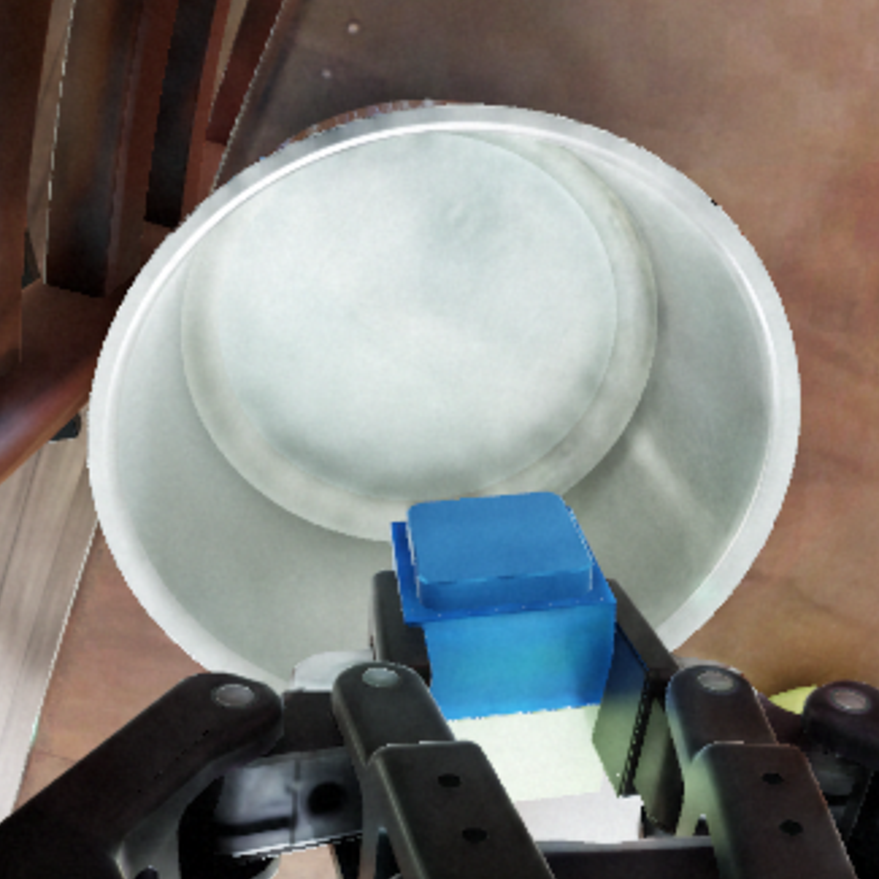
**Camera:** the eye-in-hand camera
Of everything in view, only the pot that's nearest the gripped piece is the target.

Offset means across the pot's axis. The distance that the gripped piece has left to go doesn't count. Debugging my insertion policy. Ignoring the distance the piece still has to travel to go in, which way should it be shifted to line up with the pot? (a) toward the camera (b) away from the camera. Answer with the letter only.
a
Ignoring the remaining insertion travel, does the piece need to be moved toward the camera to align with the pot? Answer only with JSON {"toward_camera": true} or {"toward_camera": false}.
{"toward_camera": true}
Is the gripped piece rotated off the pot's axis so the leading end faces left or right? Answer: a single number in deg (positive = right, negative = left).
-2
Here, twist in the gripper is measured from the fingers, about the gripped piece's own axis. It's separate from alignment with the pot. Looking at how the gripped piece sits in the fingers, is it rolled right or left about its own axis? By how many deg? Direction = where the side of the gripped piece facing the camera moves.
8 degrees left
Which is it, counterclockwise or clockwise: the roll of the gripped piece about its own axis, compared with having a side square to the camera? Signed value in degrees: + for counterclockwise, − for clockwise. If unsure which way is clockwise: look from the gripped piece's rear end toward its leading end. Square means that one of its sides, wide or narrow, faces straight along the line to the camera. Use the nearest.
-12
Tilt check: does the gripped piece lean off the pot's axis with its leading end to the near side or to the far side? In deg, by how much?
6 degrees to the far side
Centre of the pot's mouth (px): (457, 477)
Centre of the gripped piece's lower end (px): (482, 606)
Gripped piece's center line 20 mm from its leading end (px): (499, 670)
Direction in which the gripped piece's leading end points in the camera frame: [-0.01, -0.47, 0.88]
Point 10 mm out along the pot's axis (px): (463, 503)
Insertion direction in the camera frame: [-0.01, -0.56, 0.83]
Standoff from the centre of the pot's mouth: 0.0354 m
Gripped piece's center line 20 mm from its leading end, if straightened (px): (498, 680)
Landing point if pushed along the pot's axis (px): (459, 501)
